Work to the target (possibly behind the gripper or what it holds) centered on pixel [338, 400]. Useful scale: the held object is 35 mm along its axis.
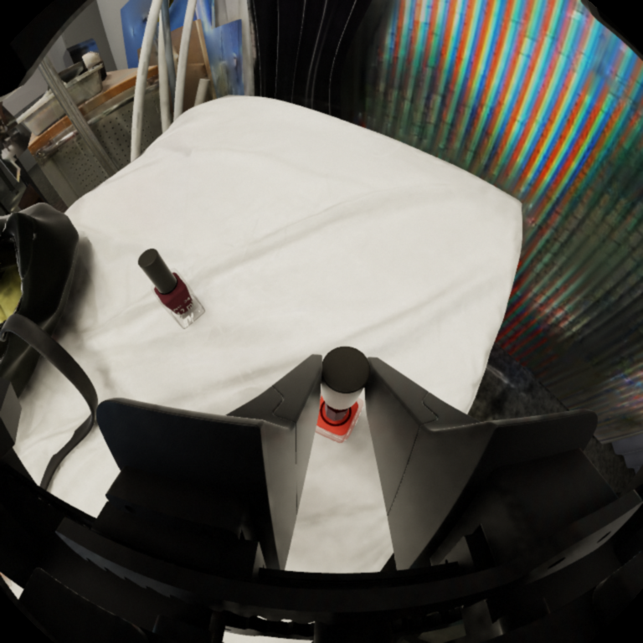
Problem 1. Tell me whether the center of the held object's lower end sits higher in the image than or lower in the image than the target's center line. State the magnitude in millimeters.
higher, 2.3 mm
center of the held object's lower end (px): (340, 391)
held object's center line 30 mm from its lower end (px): (344, 372)
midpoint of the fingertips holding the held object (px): (339, 368)
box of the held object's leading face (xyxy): [321, 373, 359, 409]
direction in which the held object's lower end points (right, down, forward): [0.01, 0.45, 0.89]

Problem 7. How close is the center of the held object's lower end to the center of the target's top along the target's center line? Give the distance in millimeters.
Unclear from nearly end-on: about 6 to 21 mm. A look from the side would settle it.
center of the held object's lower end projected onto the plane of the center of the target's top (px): (339, 395)
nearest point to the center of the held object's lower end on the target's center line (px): (339, 396)
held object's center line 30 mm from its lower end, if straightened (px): (345, 371)
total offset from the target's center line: 2.3 mm
